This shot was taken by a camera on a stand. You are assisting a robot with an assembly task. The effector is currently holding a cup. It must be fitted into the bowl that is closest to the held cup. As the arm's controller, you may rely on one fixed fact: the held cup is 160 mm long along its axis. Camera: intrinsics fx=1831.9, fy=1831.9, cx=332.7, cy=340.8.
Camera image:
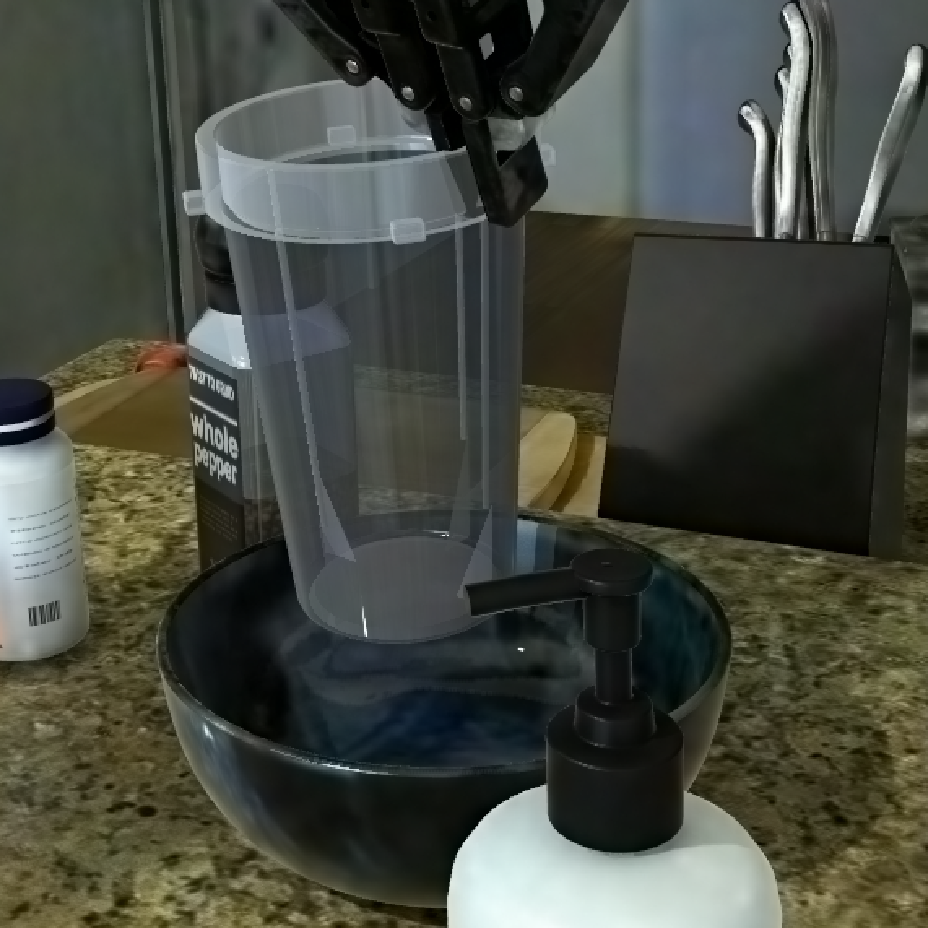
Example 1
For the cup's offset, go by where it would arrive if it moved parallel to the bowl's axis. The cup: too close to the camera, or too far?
Too far

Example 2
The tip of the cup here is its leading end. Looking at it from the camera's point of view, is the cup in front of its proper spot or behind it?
behind

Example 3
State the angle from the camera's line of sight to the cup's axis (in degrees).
60 degrees

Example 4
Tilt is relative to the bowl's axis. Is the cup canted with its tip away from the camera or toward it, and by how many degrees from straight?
Tip away from the camera, 4°

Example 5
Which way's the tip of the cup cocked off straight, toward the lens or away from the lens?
Away

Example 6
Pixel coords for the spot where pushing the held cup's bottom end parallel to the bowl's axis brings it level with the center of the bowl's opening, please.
[406, 598]

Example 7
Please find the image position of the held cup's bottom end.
[406, 588]

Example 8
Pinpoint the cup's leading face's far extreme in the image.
[404, 536]

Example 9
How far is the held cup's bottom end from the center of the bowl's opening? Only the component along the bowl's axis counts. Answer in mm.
3.8 mm

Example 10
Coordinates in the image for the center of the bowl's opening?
[438, 622]

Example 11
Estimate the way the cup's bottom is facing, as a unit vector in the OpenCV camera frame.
[0.09, 0.92, 0.38]

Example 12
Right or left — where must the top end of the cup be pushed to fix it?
It must be pushed to the right.

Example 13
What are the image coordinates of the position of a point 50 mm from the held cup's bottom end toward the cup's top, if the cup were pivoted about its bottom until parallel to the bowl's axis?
[400, 447]
